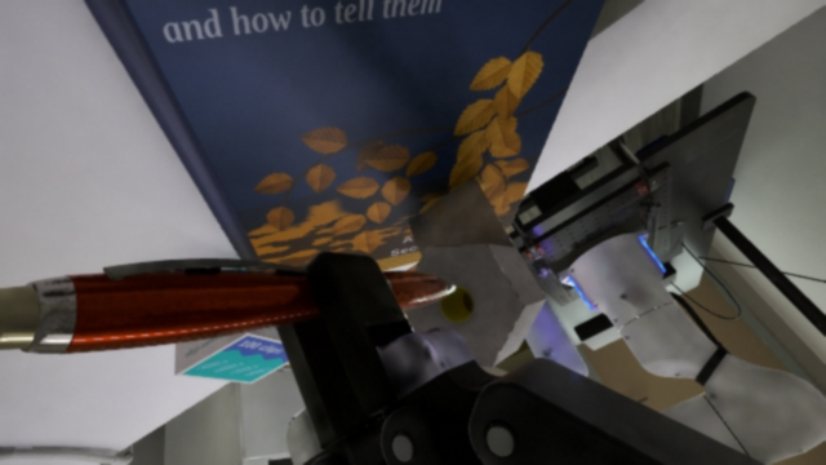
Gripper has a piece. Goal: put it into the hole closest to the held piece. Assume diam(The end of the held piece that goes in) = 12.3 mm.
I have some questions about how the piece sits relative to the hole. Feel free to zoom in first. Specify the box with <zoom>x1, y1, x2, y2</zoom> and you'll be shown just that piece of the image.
<zoom>380, 220, 520, 360</zoom>
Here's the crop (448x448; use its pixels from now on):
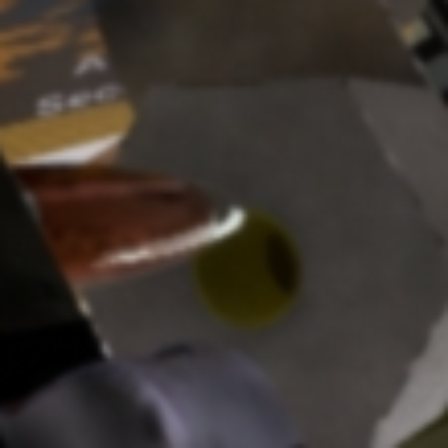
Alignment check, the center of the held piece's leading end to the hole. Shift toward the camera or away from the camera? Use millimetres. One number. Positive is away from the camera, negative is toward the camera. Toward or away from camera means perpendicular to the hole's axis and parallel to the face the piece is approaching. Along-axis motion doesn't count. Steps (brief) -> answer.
Leading end at (232, 213), hole at (245, 268)
Gap along the axis ≈ 14.6 mm
Pushed straight in, it lands at (275, 208)
Its miss has a component of 39.7 px toward the camera
Scale that way ≈ 6.44 px/mm
Offset = 39.7 / 6.44 = 6.2 mm
So: 6.2
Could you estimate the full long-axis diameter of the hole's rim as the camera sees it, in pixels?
108 px
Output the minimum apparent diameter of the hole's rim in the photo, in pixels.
97 px
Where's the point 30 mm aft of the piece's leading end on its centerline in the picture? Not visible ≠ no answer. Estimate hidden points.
(115, 221)
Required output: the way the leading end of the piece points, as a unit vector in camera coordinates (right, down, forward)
[0.52, 0.09, 0.85]
